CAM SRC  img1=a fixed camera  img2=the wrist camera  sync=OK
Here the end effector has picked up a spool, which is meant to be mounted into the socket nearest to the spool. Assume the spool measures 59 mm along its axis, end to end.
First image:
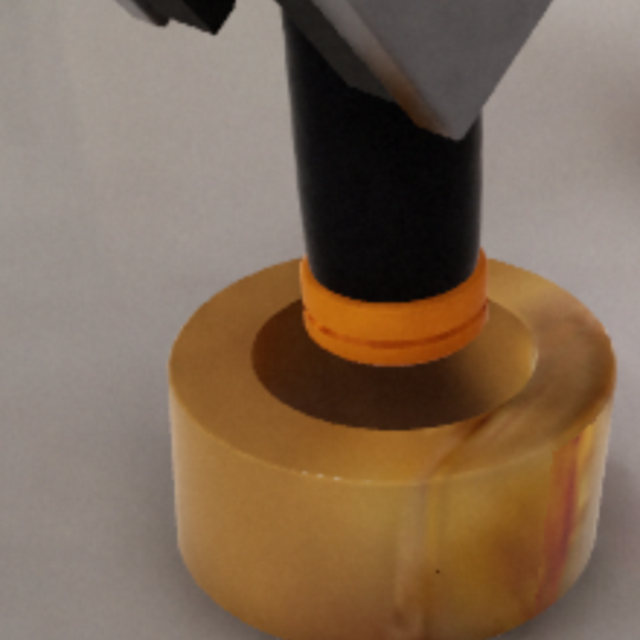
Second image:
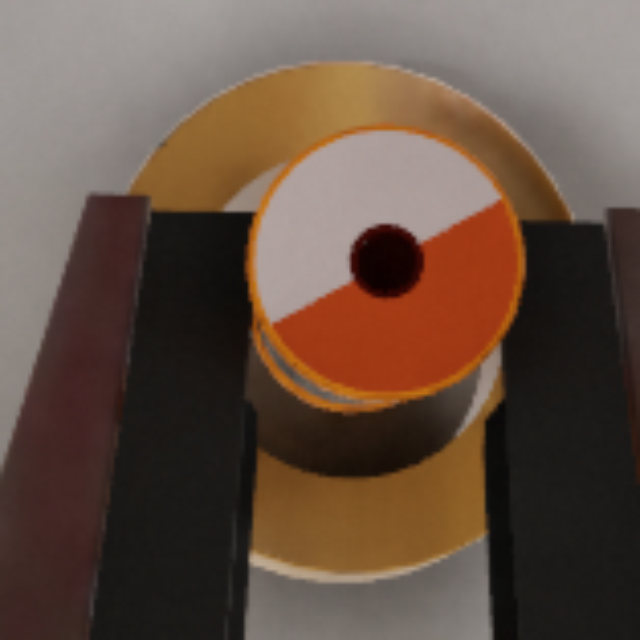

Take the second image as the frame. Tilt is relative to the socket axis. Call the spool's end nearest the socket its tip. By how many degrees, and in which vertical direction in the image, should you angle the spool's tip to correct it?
4° down
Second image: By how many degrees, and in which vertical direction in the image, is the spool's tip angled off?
4° up
